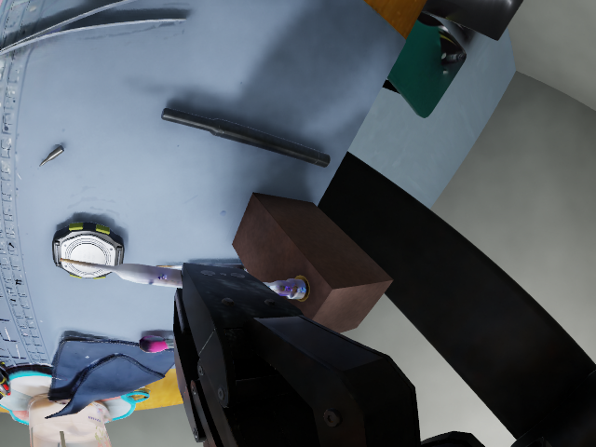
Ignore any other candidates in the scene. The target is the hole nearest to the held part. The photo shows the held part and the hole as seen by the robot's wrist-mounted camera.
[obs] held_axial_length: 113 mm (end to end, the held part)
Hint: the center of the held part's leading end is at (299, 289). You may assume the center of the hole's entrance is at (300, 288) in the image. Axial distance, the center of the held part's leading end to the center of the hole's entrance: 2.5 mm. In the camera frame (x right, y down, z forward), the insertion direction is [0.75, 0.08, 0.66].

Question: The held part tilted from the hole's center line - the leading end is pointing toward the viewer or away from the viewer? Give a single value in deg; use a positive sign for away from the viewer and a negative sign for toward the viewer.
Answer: -1
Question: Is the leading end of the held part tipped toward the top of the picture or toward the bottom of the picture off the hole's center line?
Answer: Down
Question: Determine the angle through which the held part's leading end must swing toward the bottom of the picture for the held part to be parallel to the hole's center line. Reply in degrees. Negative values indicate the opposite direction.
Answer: -7
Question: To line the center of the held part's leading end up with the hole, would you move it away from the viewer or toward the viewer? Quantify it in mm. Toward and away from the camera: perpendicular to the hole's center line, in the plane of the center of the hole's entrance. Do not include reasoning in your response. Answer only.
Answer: Away, 2.0 mm
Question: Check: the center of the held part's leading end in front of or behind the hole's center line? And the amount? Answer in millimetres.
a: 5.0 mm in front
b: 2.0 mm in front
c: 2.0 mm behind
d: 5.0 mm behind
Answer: b
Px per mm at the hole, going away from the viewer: 1.2
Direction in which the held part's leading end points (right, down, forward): [0.77, 0.18, 0.61]
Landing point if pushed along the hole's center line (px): (303, 288)
